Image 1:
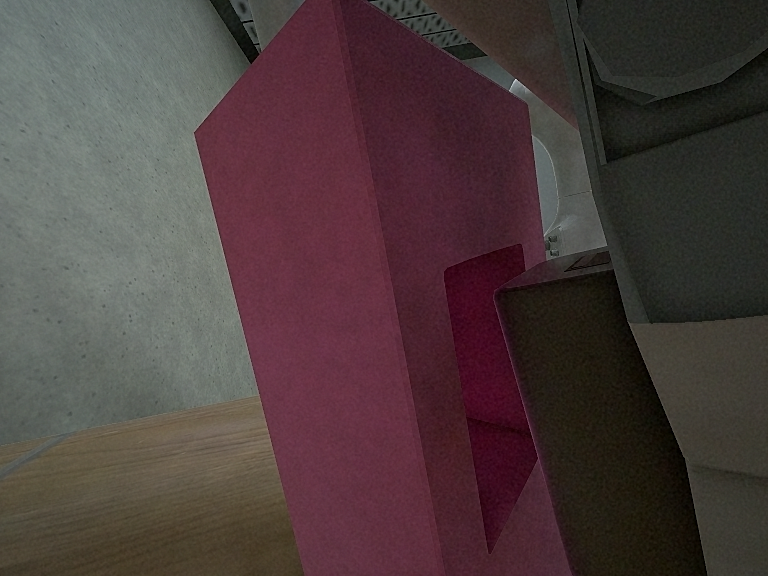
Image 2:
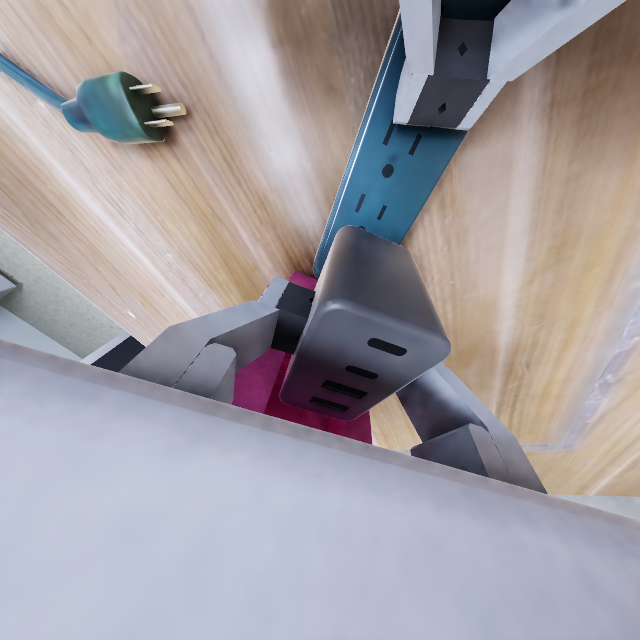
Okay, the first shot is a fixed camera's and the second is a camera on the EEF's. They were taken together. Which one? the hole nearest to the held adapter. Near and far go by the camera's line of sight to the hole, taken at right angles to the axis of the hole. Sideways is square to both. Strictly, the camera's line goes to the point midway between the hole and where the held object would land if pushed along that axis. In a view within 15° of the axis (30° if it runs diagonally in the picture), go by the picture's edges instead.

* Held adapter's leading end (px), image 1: (548, 395)
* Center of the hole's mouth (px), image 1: (508, 375)
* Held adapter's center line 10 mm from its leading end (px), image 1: (619, 398)
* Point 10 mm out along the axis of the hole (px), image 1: (568, 383)
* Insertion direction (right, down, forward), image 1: [-0.73, 0.05, 0.68]
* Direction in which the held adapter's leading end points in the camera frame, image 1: [-0.71, 0.18, 0.67]
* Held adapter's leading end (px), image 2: (322, 364)
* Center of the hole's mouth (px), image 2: (314, 376)
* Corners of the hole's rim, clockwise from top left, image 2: (292, 332), (347, 352), (346, 441), (262, 416)
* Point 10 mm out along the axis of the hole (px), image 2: (322, 363)
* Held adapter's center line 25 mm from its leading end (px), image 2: (344, 331)
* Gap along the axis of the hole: 7 mm
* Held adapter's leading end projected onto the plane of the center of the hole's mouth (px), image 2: (316, 373)
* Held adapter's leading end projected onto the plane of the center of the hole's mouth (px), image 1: (507, 388)

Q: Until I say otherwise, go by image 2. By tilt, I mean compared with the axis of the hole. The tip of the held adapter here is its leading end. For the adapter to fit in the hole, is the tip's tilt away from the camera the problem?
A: Yes

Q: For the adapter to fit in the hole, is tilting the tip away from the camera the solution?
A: No

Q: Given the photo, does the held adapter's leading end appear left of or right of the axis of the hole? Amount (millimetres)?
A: 0 mm

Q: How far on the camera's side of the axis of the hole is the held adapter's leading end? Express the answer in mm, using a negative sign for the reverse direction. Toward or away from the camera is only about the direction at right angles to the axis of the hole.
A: -2

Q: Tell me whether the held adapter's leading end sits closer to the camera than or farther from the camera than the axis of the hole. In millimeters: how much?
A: 2 mm farther
